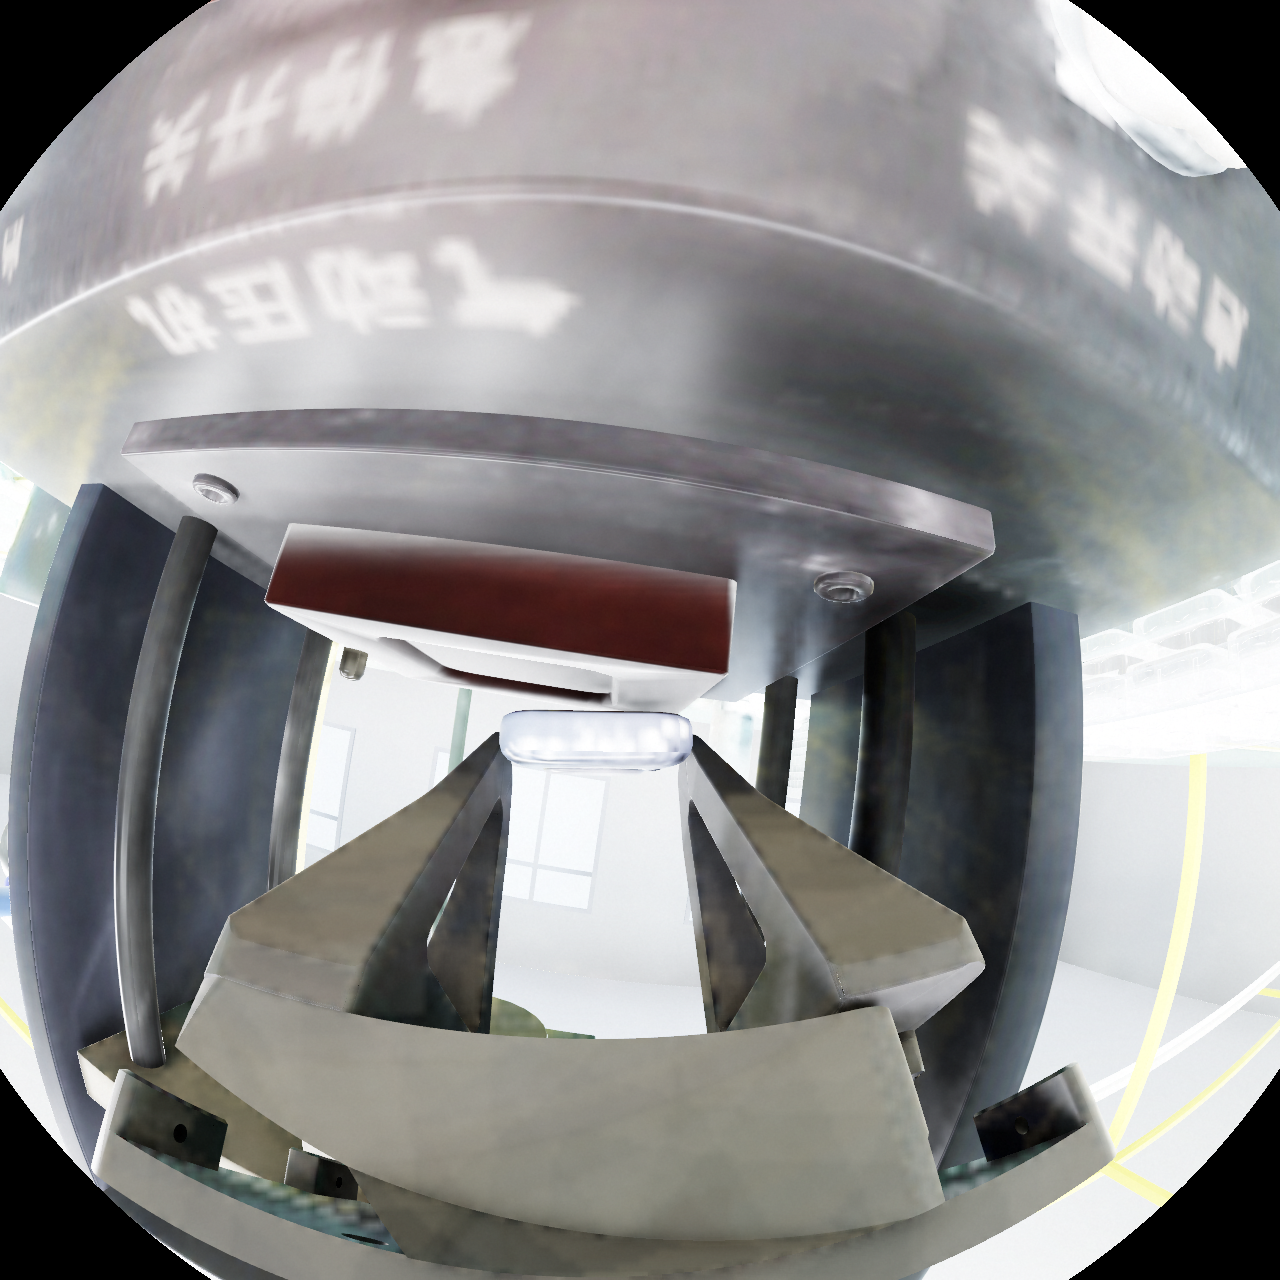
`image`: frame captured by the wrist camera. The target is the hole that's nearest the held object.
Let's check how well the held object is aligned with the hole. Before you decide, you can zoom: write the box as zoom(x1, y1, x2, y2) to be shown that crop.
zoom(90, 280, 820, 1010)
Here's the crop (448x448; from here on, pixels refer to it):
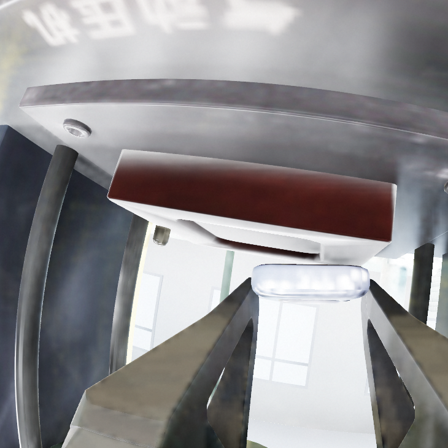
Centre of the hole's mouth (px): (257, 244)
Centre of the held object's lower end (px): (309, 272)
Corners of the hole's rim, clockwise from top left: (166, 216), (325, 242), (322, 262), (216, 245)
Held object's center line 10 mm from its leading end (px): (309, 299)
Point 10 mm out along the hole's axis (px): (252, 272)
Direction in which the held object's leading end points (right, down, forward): [0.00, -0.96, 0.28]
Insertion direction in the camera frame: [0.14, -0.96, 0.24]
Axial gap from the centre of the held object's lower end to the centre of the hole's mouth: 6 mm
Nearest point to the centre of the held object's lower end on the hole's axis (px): (254, 261)
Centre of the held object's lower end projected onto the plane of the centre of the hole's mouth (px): (312, 255)
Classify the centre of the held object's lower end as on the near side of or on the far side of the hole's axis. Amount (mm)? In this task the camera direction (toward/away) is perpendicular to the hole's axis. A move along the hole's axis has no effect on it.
Can't tell exactly from this view: probably between 2 mm to the near side and 8 mm to the far side. A closer look or another angle would help.
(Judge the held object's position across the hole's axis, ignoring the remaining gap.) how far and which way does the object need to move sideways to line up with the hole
20 mm left
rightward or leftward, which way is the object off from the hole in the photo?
rightward
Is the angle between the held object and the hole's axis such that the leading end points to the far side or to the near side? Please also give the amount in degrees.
3° to the far side
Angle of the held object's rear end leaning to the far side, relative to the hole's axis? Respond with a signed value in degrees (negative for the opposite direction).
-3
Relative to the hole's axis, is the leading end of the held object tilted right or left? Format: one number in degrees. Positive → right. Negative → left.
-8
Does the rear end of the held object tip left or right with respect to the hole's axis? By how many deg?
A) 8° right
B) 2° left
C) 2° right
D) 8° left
A
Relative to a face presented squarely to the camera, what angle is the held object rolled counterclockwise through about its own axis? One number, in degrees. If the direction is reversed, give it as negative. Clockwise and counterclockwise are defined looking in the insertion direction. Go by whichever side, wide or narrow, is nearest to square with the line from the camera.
-2
